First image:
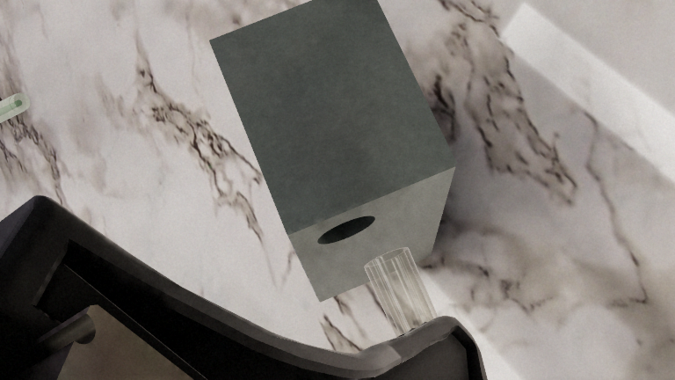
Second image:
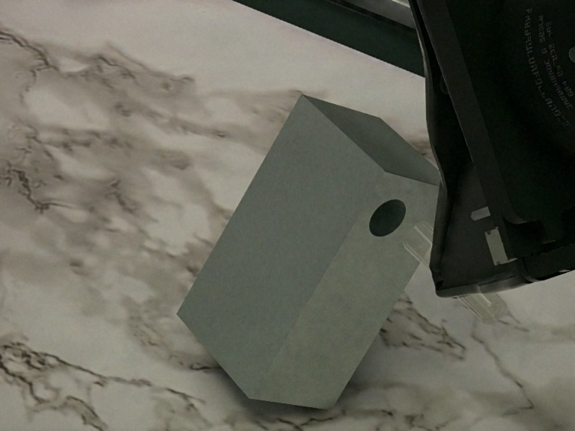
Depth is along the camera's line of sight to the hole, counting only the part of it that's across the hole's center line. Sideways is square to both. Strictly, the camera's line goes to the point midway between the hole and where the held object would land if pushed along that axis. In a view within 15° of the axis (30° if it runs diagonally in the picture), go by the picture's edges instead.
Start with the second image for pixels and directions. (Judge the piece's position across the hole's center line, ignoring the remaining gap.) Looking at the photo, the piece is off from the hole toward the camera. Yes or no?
No
